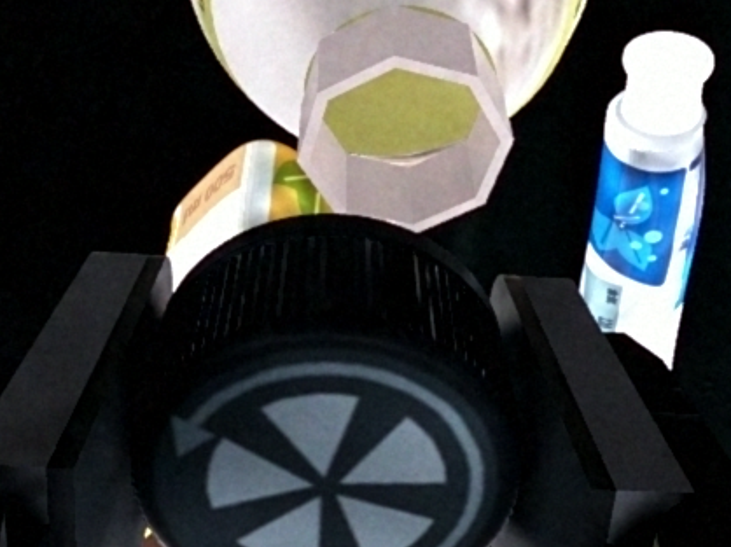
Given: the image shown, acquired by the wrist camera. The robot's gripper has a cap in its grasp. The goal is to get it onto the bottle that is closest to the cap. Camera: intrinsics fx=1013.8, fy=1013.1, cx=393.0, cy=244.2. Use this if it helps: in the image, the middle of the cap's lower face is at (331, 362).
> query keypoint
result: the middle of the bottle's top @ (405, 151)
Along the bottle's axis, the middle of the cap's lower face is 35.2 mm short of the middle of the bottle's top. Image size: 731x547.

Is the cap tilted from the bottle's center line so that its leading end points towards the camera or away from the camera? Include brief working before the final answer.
If it were straight, the cap would be seen about 47° from end-on
It's seen about 37° from end-on
Its rear end leans 47 - 37 = 10° towards the camera, so its leading end points away from the camera
Answer: Away
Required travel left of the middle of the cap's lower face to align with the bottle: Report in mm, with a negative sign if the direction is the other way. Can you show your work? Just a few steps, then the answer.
Leading end at (331, 362), bottle at (405, 151)
Gap along the axis ≈ 35.2 mm
Pushed straight on, it lands at (337, 145)
Its miss has a component of 68.1 px left
Scale that way ≈ 8.39 px/mm
Offset = 68.1 / 8.39 = 8.1 mm
Answer: -8.1
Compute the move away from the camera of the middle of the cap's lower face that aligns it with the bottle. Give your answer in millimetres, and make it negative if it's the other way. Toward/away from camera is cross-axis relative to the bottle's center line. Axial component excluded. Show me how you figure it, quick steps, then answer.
Leading end at (331, 362), bottle at (405, 151)
Gap along the axis ≈ 35.2 mm
Pushed straight on, it lands at (337, 145)
Its miss has a component of 7.2 px towards the camera
Scale that way ≈ 6.92 px/mm
Offset = 7.2 / 6.92 = 1.0 mm
Answer: 1.0
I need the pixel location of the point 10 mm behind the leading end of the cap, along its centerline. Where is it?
(328, 434)
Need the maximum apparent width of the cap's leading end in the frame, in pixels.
343
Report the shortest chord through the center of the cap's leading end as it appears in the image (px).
275
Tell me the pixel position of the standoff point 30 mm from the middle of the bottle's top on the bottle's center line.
(416, 328)
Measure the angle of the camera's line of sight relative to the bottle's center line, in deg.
35
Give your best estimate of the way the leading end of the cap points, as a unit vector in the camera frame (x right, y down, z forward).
[-0.03, -0.51, 0.86]
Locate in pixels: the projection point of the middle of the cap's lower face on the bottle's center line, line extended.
(418, 368)
